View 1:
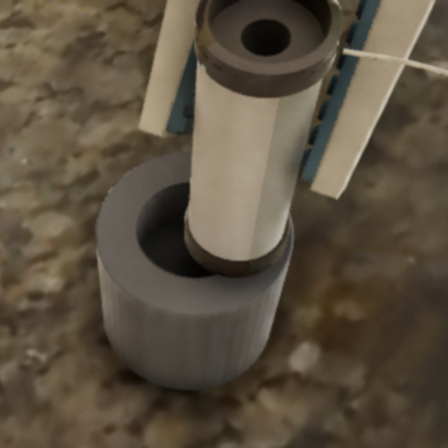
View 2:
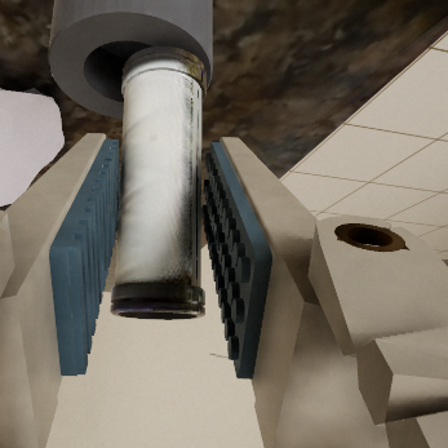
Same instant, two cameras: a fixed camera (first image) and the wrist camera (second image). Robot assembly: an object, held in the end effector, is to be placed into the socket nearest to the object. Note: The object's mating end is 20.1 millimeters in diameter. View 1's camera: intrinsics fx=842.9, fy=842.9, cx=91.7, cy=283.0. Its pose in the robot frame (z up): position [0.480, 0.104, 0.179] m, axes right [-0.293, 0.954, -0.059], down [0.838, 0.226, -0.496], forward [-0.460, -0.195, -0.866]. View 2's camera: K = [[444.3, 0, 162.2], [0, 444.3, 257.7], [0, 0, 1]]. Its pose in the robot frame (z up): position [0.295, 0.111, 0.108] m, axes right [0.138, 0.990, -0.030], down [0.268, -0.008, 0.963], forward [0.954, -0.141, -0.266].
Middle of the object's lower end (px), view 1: (235, 235)
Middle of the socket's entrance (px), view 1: (193, 228)
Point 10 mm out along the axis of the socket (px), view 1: (196, 199)
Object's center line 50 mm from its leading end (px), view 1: (263, 60)
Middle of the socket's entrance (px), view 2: (131, 75)
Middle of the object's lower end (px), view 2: (164, 73)
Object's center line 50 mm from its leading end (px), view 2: (159, 276)
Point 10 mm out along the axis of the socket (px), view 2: (128, 111)
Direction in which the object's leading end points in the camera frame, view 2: [0.02, -0.97, 0.23]
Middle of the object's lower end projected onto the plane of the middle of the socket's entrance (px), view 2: (164, 72)
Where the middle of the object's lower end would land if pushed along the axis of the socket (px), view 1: (234, 236)
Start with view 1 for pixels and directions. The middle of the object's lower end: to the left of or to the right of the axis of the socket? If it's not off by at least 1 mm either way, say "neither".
Right
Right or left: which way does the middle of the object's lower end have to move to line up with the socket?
Left
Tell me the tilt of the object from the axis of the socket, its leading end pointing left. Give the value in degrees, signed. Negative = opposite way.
0
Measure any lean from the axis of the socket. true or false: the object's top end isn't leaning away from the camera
true
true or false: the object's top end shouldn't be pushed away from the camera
false
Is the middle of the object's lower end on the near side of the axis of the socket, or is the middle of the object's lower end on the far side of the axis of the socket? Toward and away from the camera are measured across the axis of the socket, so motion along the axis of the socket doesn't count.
Near side
